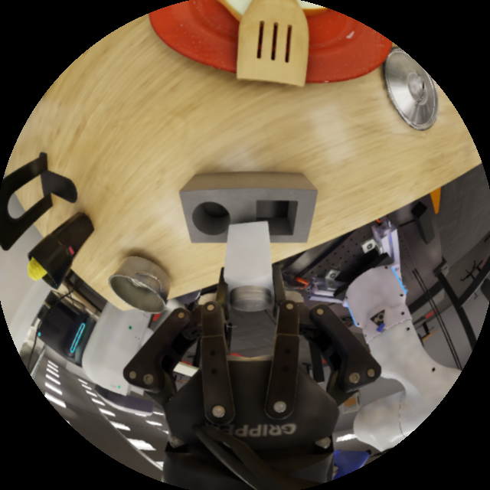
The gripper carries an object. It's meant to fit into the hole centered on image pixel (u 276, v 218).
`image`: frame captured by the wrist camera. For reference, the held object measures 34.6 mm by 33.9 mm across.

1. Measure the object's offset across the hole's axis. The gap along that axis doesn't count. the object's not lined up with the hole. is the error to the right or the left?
to the left
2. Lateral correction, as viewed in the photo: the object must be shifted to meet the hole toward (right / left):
Right
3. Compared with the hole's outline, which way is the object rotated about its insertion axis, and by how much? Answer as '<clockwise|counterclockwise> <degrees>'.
counterclockwise 8
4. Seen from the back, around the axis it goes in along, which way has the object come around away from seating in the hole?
Counterclockwise
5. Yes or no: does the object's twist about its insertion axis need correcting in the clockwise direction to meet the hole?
Yes
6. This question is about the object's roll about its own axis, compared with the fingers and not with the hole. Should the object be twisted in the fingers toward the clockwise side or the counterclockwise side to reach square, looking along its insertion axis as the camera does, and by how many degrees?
the clockwise side, 7 degrees
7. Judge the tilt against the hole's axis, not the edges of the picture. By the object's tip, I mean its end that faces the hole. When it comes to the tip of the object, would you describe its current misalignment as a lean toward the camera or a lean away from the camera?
Toward
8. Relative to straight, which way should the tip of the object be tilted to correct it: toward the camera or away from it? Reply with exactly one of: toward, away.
away
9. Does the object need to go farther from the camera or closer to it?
Closer to the camera, by 10 mm.
